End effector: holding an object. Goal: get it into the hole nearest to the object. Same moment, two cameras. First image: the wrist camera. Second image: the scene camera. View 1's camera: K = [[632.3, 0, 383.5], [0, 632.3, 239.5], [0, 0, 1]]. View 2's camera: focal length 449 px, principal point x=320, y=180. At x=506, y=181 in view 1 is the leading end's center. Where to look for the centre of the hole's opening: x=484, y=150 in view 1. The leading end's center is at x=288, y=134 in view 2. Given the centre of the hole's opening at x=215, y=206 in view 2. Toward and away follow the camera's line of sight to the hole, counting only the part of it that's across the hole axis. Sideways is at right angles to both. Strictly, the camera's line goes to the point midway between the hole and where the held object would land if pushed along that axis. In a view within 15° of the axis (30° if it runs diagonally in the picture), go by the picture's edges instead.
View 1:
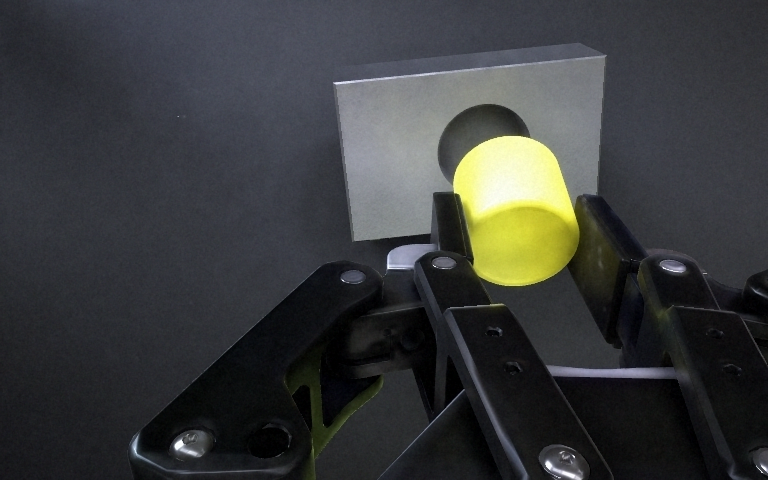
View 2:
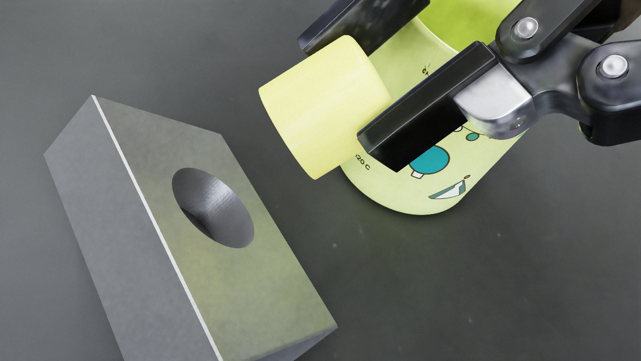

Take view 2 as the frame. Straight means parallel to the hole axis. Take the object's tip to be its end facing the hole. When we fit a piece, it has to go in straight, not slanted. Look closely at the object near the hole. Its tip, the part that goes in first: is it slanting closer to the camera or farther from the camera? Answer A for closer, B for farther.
A

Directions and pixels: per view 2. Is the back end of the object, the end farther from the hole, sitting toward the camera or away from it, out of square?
Away from it

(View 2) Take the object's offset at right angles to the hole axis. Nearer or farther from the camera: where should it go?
farther

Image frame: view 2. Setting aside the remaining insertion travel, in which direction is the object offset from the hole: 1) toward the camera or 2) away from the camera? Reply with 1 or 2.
1
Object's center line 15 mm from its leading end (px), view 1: x=513, y=212
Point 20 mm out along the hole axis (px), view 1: x=497, y=170
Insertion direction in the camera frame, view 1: [-0.06, -0.43, 0.90]
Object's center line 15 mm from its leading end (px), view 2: x=332, y=107
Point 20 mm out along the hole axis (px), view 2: x=257, y=165
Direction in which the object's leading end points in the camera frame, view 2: [-0.85, 0.51, 0.11]
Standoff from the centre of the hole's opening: 34.3 mm
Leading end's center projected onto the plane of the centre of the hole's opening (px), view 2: x=213, y=207
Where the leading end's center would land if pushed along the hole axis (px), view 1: x=482, y=146

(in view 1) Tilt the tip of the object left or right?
Left

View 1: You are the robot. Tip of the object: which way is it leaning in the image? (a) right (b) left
a
